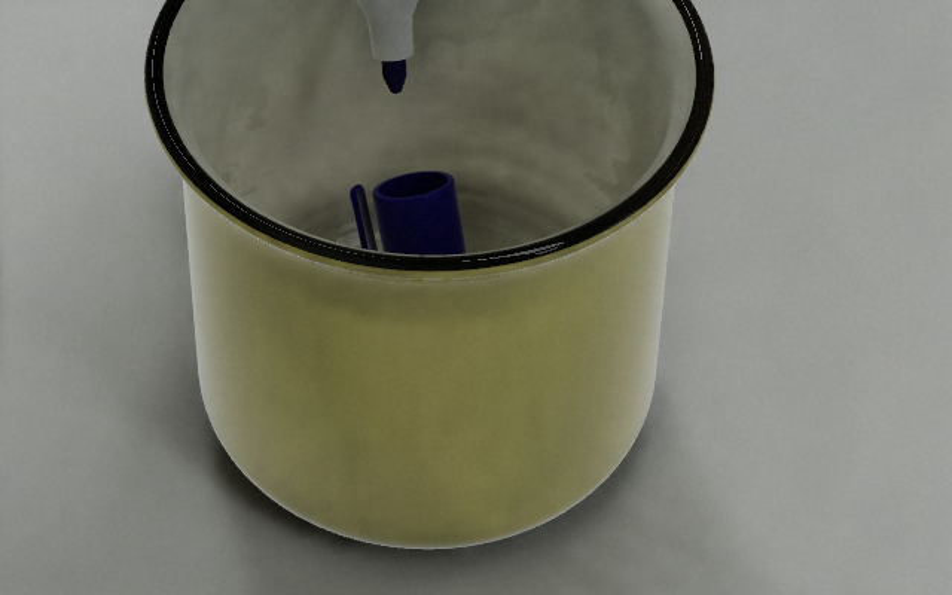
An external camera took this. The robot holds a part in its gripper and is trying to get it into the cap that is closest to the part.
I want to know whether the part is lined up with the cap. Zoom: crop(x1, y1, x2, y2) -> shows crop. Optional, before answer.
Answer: crop(180, 0, 530, 350)
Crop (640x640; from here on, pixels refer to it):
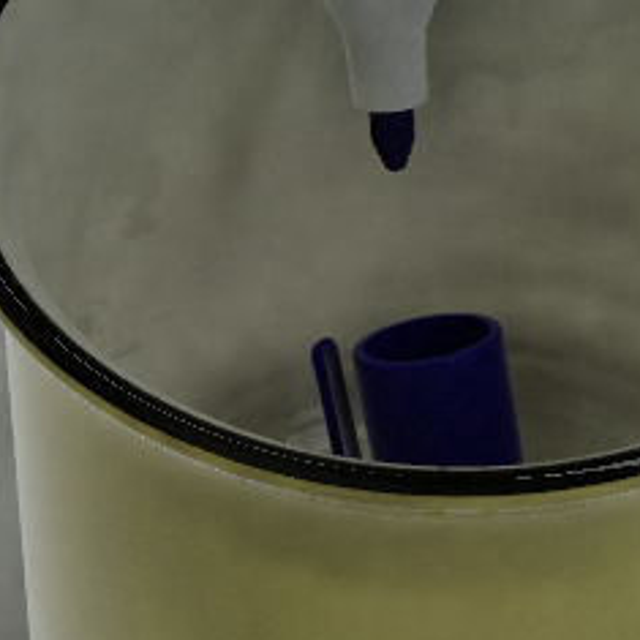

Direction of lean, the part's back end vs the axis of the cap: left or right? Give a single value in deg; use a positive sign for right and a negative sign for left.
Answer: 5

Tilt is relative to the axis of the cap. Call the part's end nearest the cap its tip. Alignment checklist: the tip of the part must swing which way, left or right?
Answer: right

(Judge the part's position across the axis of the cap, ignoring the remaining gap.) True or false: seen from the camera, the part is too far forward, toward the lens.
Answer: True

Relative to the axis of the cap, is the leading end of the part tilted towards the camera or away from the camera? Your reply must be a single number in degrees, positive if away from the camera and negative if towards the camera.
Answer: 4
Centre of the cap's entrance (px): (426, 338)
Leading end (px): (396, 172)
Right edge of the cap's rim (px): (490, 327)
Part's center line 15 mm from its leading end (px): (384, 27)
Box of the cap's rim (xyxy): [362, 316, 489, 361]
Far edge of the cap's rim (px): (423, 319)
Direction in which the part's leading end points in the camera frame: [0.06, 0.91, 0.42]
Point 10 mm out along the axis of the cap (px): (409, 246)
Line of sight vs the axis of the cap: 72°
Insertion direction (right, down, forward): [0.16, 0.92, 0.36]
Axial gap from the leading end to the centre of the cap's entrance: 1.94 cm
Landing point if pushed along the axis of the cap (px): (429, 354)
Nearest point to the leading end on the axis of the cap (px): (393, 157)
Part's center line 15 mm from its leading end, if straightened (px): (369, 26)
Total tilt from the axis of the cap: 7°
